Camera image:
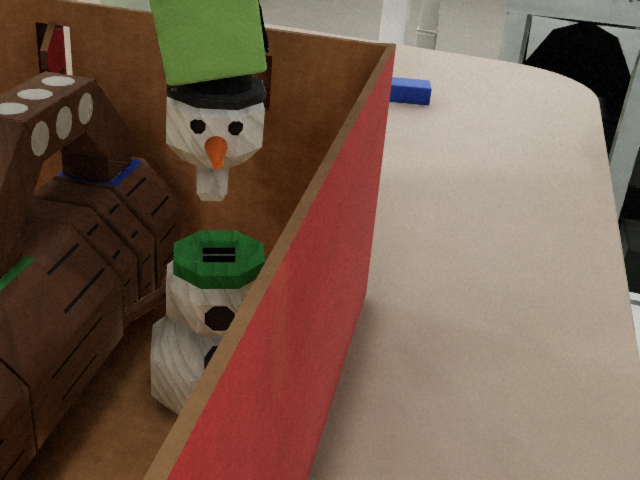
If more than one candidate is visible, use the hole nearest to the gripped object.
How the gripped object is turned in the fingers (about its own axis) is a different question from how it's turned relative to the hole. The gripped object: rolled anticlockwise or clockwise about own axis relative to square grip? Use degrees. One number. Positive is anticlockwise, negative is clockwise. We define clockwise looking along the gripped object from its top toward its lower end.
-1
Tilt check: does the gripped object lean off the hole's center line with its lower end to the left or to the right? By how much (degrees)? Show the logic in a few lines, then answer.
Lower end at (211, 196)
30 mm back along its center line: (216, 89)
If it were straight, that would be at (212, 88)
The difference has a component of 3.3 px to the right
At about 4.05 px/mm, that's 3.3 / 4.05 = 0.8 mm
Its top leans asin(0.8 / 30) = 2° that way, so its lower end points to the left
Final answer: Left, 2°
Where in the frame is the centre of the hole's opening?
(219, 251)
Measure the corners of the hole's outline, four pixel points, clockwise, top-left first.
(200, 242), (237, 242), (238, 261), (200, 261)
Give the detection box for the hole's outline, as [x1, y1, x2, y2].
[200, 242, 238, 261]
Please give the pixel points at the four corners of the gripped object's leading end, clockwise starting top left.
(198, 191), (223, 191), (224, 202), (198, 202)
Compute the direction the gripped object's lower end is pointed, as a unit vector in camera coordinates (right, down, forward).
[-0.11, 0.87, 0.48]
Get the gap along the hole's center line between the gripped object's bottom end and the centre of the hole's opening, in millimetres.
16.8 mm
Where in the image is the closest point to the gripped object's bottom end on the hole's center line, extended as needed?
(220, 197)
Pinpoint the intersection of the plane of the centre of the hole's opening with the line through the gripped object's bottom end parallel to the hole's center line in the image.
(210, 251)
